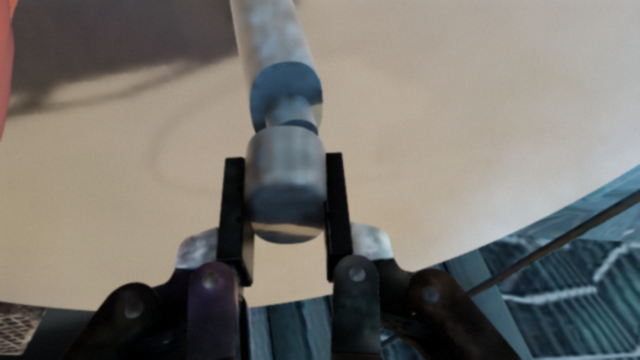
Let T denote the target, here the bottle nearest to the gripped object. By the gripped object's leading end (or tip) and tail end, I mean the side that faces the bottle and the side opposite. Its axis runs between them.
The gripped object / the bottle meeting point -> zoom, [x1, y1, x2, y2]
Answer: [180, 70, 360, 250]
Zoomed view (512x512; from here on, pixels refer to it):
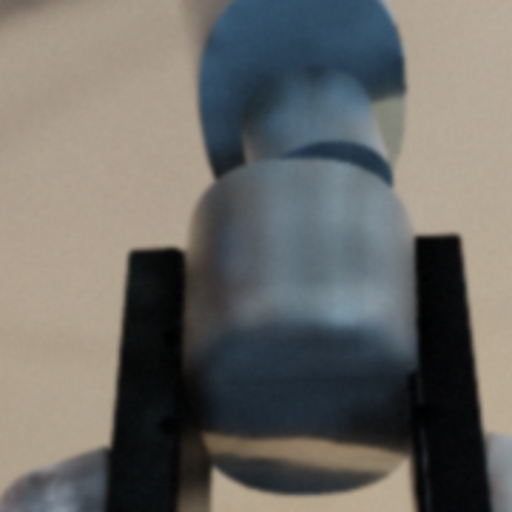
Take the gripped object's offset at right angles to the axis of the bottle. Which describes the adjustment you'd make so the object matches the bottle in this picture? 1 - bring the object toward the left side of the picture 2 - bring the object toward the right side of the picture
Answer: 2
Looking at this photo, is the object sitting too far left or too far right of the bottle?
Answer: It's sitting too far left.
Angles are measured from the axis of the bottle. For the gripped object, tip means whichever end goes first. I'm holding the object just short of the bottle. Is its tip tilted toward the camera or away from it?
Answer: Toward the camera.
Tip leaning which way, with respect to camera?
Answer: Toward the camera.
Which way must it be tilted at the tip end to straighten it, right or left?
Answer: left
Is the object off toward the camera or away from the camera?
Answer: away from the camera
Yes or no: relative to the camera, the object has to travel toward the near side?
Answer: Yes
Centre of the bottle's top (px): [324, 193]
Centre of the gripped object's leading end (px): [305, 275]
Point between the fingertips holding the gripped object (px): [304, 293]
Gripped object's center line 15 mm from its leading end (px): [305, 380]
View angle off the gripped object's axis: 55.9°
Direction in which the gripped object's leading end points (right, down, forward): [-0.05, -0.85, 0.53]
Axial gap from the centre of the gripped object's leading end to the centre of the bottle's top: 9.1 mm
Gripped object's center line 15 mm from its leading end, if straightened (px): [328, 371]
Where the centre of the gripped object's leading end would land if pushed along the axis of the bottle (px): [292, 222]
